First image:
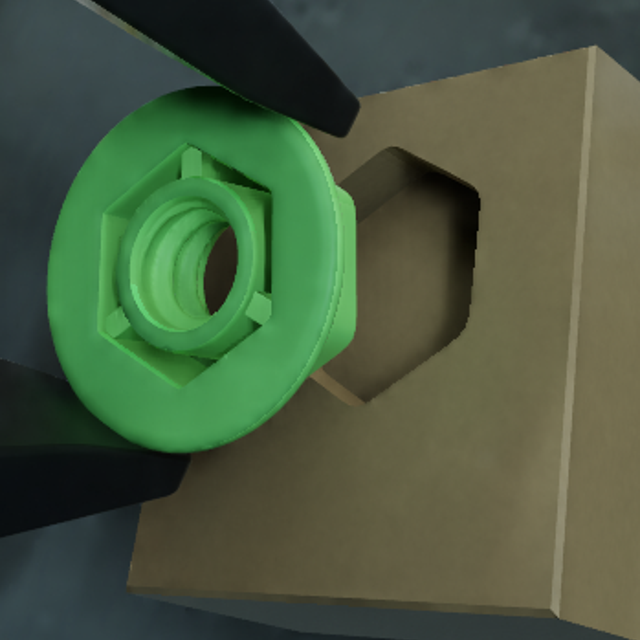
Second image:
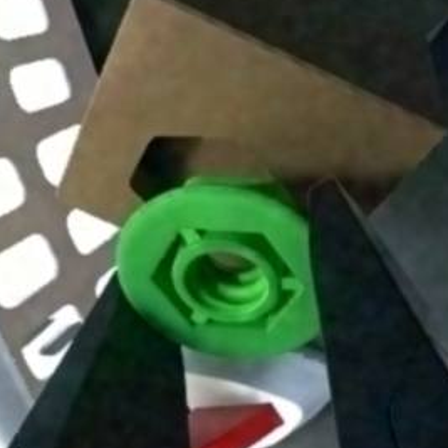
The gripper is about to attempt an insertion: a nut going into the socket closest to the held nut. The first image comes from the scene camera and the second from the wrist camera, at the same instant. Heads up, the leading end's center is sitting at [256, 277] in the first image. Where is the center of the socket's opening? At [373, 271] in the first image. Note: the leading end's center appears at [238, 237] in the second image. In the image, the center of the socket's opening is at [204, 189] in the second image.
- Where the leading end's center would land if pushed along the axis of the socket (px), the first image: [321, 308]
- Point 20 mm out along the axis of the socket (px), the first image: [244, 203]
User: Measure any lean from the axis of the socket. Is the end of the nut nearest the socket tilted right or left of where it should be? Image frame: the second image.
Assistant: right
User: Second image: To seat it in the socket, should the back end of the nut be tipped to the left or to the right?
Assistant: right
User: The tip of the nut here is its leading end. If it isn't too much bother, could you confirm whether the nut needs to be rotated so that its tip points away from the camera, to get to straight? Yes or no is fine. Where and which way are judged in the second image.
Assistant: No
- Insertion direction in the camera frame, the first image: [0.61, 0.41, 0.68]
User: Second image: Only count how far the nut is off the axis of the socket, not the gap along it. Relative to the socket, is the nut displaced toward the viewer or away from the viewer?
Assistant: Toward the viewer
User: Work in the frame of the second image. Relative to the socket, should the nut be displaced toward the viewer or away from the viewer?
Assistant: Away from the viewer
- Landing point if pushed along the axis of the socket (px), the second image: [245, 192]
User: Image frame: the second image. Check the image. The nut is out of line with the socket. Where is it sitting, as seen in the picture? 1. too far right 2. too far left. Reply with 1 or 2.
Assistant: 1
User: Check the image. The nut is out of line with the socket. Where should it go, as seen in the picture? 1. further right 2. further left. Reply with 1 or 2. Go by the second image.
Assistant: 2
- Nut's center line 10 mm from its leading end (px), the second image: [227, 276]
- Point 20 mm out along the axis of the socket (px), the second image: [182, 281]
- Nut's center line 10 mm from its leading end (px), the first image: [195, 265]
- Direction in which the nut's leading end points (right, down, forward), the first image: [0.51, 0.23, 0.83]
